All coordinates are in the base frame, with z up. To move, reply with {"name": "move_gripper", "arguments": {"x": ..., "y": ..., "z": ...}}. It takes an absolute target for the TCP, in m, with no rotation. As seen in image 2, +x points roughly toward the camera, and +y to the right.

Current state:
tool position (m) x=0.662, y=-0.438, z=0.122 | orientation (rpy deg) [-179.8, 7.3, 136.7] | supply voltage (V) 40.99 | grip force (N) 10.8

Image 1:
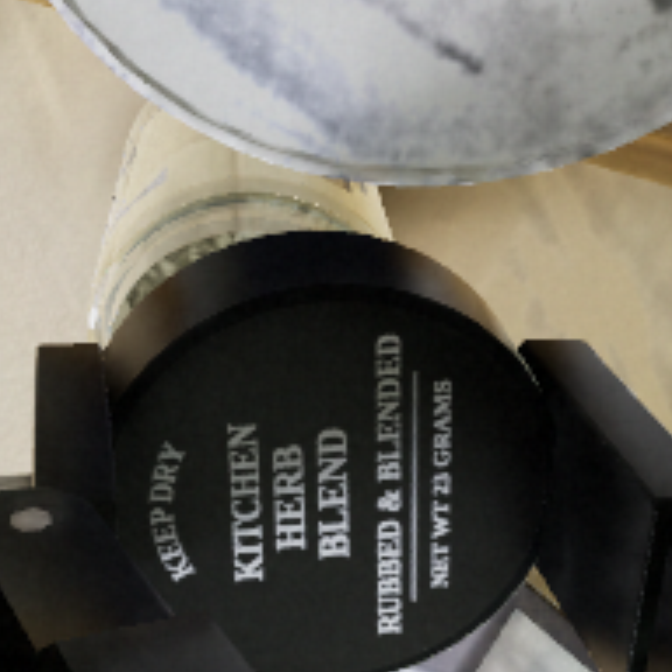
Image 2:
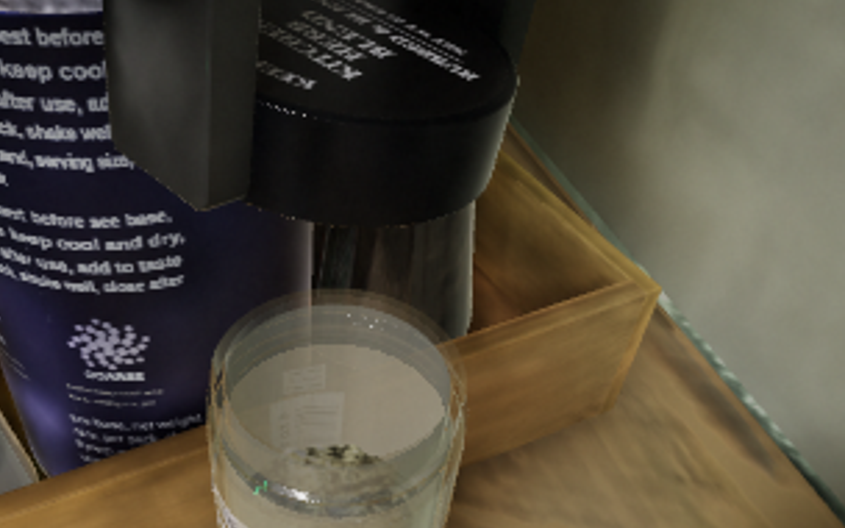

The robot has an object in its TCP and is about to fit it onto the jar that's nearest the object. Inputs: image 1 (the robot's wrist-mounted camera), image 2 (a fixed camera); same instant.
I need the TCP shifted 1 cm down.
{"name": "move_gripper", "arguments": {"x": 0.662, "y": -0.438, "z": 0.112}}
